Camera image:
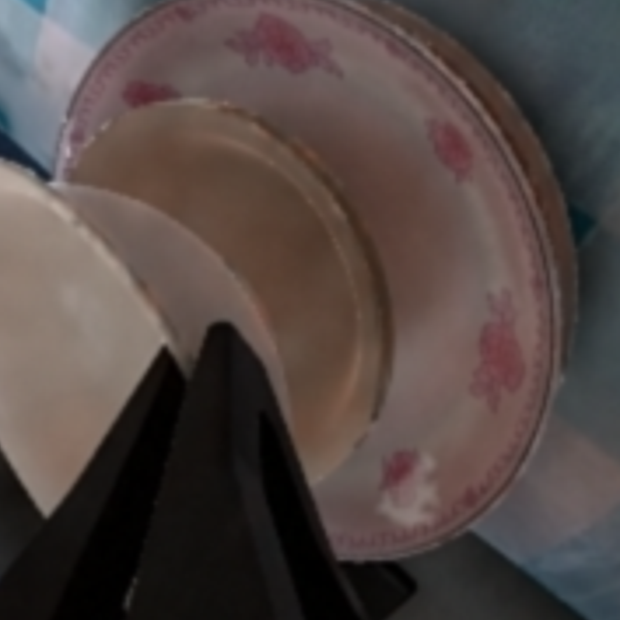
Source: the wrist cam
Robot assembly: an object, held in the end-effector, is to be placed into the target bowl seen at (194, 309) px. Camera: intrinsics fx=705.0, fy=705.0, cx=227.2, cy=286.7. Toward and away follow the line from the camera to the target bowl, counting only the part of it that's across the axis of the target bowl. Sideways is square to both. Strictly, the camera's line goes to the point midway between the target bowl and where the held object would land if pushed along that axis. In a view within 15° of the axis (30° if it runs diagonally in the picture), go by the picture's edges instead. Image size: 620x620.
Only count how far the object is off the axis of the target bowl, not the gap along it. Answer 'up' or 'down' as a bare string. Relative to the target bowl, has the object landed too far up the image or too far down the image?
down

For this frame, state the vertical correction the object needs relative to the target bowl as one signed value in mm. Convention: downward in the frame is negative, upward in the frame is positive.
+7.0 mm

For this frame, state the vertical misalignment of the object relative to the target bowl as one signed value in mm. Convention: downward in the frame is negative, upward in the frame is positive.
-7.0 mm

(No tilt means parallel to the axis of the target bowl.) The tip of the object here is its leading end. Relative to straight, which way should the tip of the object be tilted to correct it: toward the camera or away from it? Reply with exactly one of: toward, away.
away

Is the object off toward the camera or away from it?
toward

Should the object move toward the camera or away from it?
away
